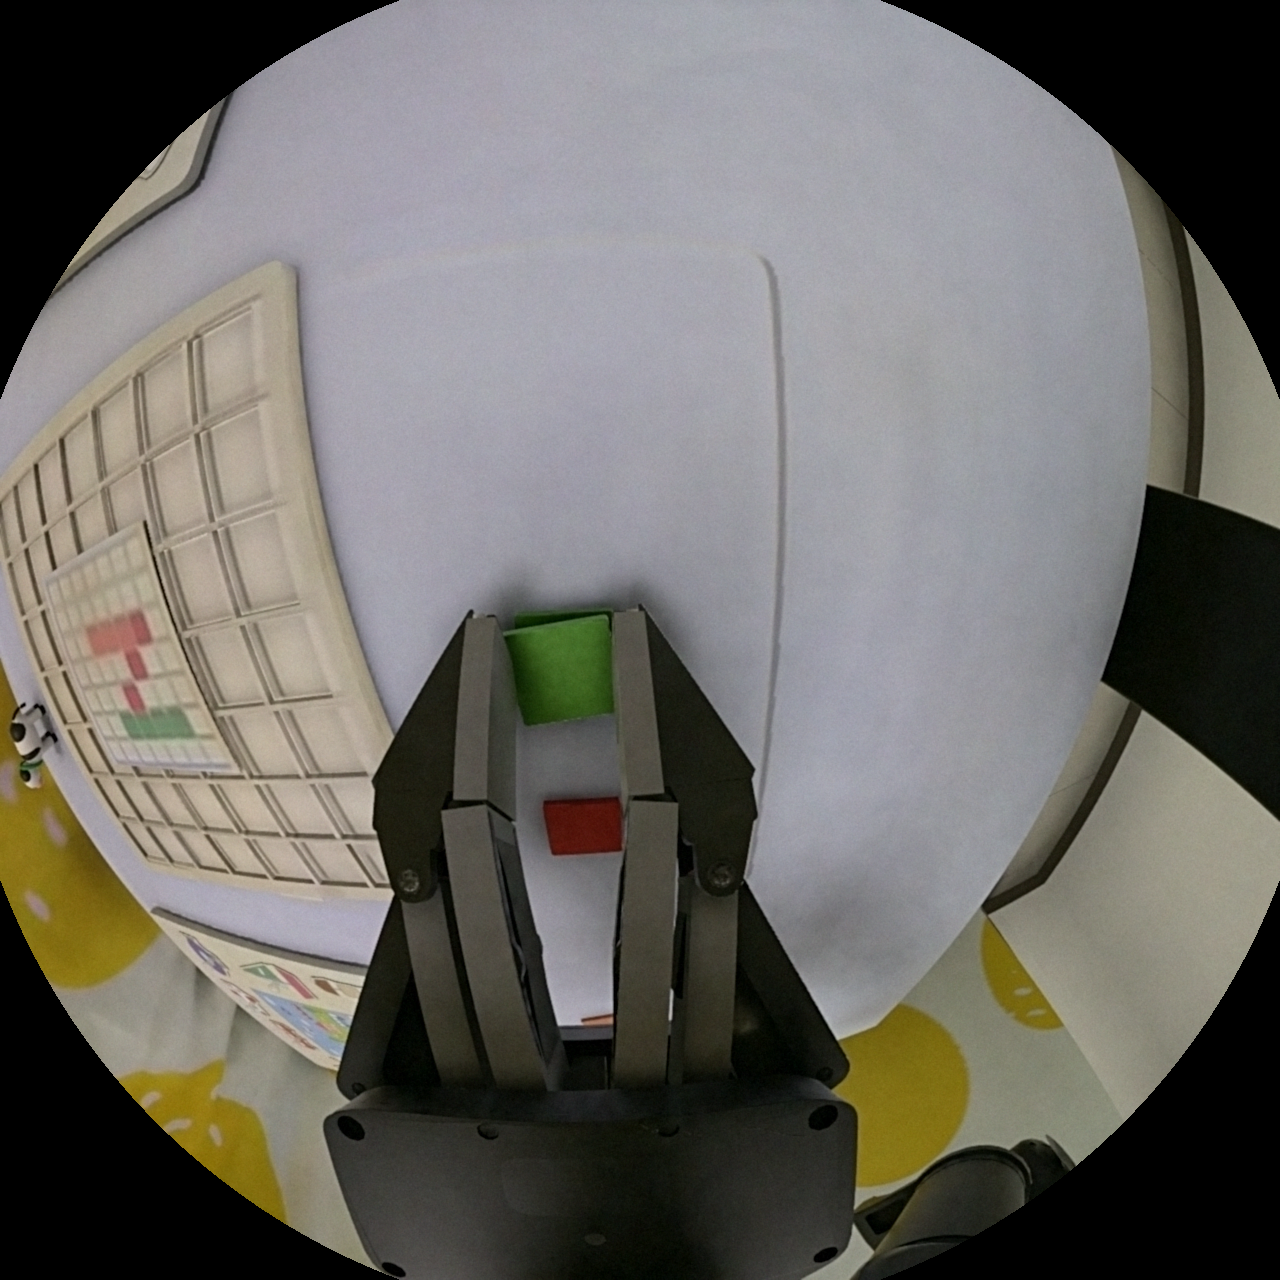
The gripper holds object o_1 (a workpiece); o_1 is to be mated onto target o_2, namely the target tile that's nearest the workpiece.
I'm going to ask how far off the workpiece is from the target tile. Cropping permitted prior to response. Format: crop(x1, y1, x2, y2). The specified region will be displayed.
crop(420, 550, 630, 760)
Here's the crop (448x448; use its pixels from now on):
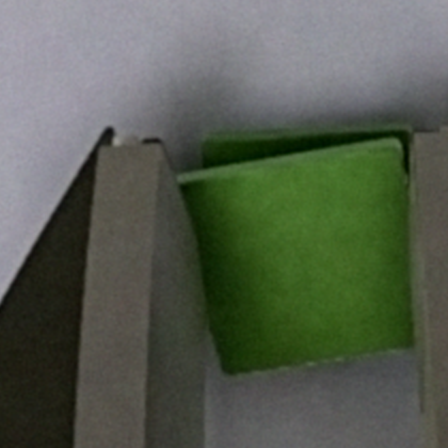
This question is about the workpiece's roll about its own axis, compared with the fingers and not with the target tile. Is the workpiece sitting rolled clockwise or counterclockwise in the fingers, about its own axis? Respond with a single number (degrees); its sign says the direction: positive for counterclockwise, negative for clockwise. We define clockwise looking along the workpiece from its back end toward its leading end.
8
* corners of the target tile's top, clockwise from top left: (199, 139), (413, 128), (418, 315), (221, 325)
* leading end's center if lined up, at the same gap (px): (310, 272)
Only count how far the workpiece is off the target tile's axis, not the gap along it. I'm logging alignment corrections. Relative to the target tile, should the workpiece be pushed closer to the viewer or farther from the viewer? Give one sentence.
It should be pushed farther from the viewer.
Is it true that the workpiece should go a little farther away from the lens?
Yes
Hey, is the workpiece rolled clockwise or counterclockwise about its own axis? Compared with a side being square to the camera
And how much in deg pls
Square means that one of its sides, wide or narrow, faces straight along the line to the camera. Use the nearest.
16° counterclockwise
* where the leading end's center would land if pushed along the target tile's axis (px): (308, 216)
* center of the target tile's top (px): (312, 231)
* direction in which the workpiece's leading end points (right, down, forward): [-0.11, -0.43, 0.90]
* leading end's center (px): (306, 257)
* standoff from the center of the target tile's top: 0.011 m
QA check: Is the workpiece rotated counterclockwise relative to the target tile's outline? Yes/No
Yes
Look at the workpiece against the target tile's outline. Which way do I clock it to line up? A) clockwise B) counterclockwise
A
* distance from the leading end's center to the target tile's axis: 0.002 m
